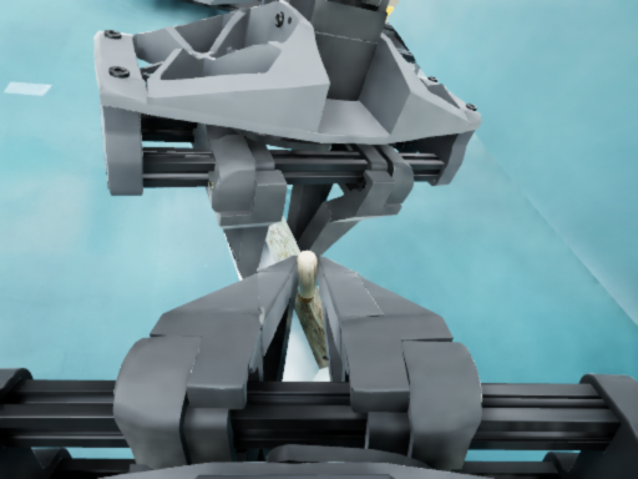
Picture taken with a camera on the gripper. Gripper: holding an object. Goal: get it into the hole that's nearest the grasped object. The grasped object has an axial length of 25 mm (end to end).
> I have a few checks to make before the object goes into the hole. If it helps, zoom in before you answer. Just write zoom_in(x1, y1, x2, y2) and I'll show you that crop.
zoom_in(260, 190, 390, 320)
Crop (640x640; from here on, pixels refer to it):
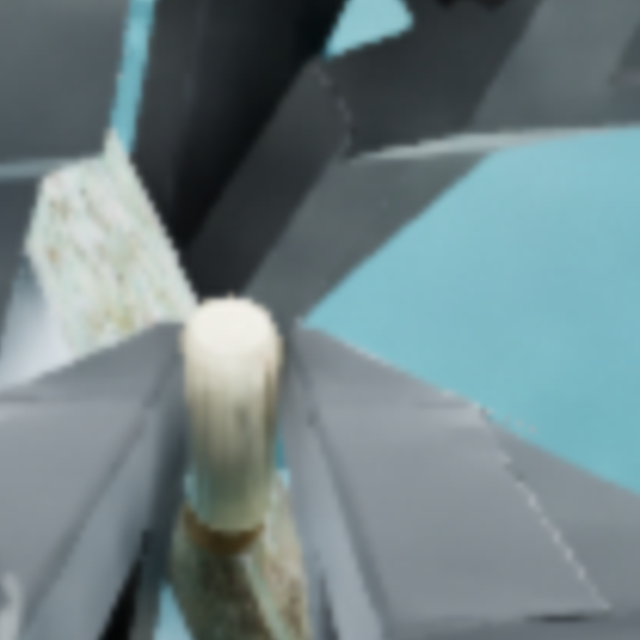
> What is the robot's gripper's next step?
Swing the object's tail end 14 deg to the right and 7 deg away from the viewer, pivoting on its leading end. Move the object 2.0 mm away from the viewer. Then guide it straight in.
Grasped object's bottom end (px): [232, 506]
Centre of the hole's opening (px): [223, 518]
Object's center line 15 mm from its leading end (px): [231, 399]
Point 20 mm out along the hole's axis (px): [285, 378]
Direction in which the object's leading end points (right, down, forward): [-0.02, 0.70, 0.71]
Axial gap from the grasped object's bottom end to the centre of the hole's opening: 4.3 mm
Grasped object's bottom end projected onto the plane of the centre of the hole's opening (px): [219, 534]
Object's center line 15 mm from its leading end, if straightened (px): [279, 399]
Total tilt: 16 deg
